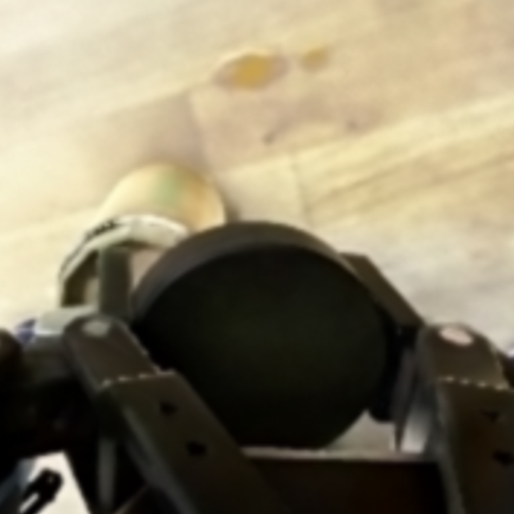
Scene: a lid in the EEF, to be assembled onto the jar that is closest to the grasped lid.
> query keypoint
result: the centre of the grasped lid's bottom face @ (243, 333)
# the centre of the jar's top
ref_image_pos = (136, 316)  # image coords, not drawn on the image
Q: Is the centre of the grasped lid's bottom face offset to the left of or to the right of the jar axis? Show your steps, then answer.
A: Leading end at (243, 333), jar at (136, 316)
Gap along the axis ≈ 29.2 mm
Pushed straight on, it lands at (240, 286)
Its miss has a component of 98.8 px to the right
Scale that way ≈ 4.01 px/mm
Offset = 98.8 / 4.01 = 24.6 mm
Answer: right
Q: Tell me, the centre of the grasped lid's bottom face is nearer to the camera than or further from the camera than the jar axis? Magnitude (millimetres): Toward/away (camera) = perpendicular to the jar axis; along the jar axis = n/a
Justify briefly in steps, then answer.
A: Leading end at (243, 333), jar at (136, 316)
Gap along the axis ≈ 29.2 mm
Pushed straight on, it lands at (240, 286)
Its miss has a component of 44.1 px nearer to the camera
Scale that way ≈ 3.69 px/mm
Offset = 44.1 / 3.69 = 12.0 mm
Answer: nearer, 12.0 mm
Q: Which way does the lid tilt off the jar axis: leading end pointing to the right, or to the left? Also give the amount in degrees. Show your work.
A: Leading end at (243, 333)
10 mm back along its center line: (252, 358)
If it were straight, that would be at (245, 354)
The difference has a component of 8.2 px to the right
At about 5.27 px/mm, that's 8.2 / 5.27 = 1.6 mm
Its back end leans asin(1.6 / 10) = 9° that way, so its leading end points to the left
Answer: left, 9 deg
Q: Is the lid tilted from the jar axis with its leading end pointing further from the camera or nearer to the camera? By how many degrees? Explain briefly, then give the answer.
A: Leading end at (243, 333)
10 mm back along its center line: (252, 358)
If it were straight, that would be at (245, 354)
The difference has a component of 2.9 px further from the camera
At about 4.68 px/mm, that's 2.9 / 4.68 = 0.6 mm
Its back end leans asin(0.6 / 10) = 3° that way, so its leading end points nearer to the camera
Answer: nearer, 3 deg
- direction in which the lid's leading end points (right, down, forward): [0.04, -0.38, 0.92]
